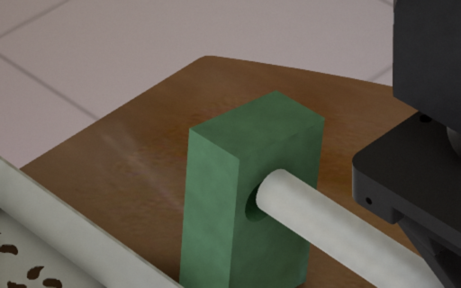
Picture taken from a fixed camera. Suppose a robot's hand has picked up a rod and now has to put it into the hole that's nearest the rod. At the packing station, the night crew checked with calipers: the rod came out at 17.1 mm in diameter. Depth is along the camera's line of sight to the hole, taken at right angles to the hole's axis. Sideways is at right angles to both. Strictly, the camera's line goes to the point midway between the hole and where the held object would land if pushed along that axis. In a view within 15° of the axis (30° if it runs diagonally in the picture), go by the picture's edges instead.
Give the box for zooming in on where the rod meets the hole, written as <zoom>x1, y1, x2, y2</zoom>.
<zoom>220, 70, 420, 270</zoom>
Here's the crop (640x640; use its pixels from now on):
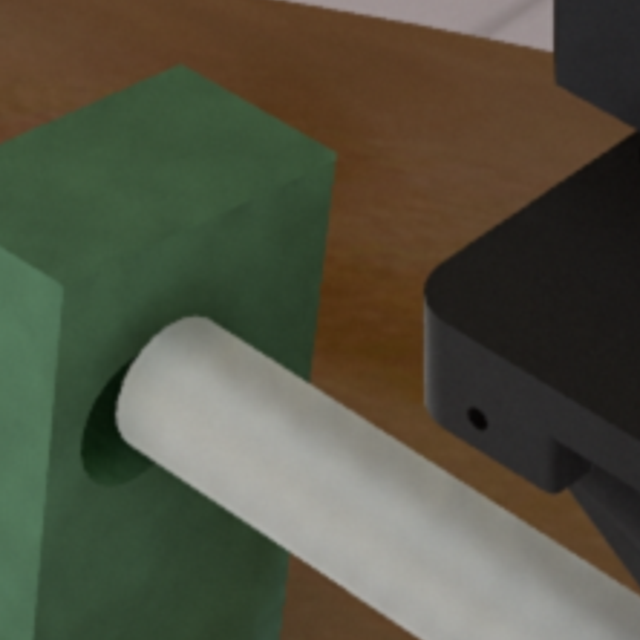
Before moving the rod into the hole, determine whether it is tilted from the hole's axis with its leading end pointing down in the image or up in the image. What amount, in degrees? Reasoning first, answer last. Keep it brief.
Leading end at (169, 382)
50 mm back along its center line: (486, 590)
If it were straight, that would be at (490, 581)
The difference has a component of 9.0 px down in the image
At about 9.06 px/mm, that's 9.0 / 9.06 = 1.0 mm
Its back end leans asin(1.0 / 50) = 1° that way, so its leading end points up in the image
Final answer: 1° up
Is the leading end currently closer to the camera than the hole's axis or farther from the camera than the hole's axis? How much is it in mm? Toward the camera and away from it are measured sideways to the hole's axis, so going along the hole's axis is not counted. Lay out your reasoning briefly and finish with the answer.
Leading end at (169, 382), hole at (136, 416)
Gap along the axis ≈ 4.2 mm
Pushed straight in, it lands at (144, 366)
Its miss has a component of 20.7 px closer to the camera
Scale that way ≈ 4.77 px/mm
Offset = 20.7 / 4.77 = 4.3 mm
Final answer: 4.3 mm closer
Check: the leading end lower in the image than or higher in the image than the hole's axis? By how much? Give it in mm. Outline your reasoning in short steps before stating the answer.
Leading end at (169, 382), hole at (136, 416)
Gap along the axis ≈ 4.2 mm
Pushed straight in, it lands at (144, 366)
Its miss has a component of 46.8 px up in the image
Scale that way ≈ 8.57 px/mm
Offset = 46.8 / 8.57 = 5.5 mm
Final answer: 5.5 mm higher
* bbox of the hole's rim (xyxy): [80, 346, 191, 486]
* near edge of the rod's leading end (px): (135, 360)
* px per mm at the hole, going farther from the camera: 4.7
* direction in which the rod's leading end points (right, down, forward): [-0.69, -0.44, 0.58]
